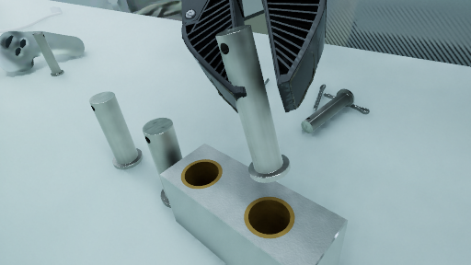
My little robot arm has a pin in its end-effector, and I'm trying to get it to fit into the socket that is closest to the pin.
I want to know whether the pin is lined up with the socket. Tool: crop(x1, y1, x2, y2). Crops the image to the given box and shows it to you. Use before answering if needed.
crop(150, 5, 410, 265)
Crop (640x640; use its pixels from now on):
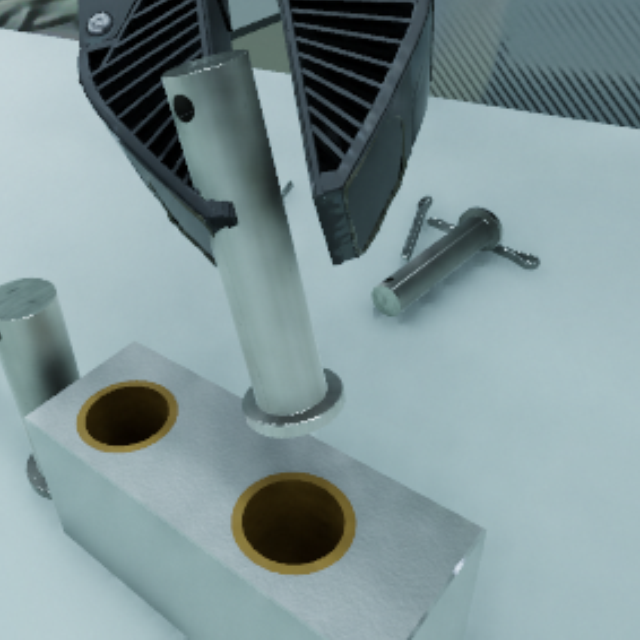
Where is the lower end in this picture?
(294, 405)
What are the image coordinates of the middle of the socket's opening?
(292, 519)
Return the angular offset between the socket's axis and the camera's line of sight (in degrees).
37.3°
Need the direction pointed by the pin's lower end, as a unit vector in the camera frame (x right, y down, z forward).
[0.26, 0.86, 0.44]
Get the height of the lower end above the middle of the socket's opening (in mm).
24 mm
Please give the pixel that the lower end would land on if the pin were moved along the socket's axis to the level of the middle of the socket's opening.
(298, 490)
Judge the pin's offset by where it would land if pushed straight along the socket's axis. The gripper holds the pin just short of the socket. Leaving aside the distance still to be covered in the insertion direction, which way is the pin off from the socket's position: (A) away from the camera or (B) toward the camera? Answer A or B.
A
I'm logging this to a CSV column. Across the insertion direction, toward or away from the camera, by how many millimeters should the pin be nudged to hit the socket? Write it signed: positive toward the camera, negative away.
7
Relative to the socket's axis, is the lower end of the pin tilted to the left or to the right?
Right
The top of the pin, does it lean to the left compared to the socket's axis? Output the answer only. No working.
Yes
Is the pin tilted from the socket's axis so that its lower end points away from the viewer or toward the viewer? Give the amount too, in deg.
Toward, 8.2°
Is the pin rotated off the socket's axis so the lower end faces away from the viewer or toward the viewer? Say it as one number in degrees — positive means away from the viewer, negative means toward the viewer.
-8.2
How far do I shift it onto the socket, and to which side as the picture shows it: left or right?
1 mm to the left
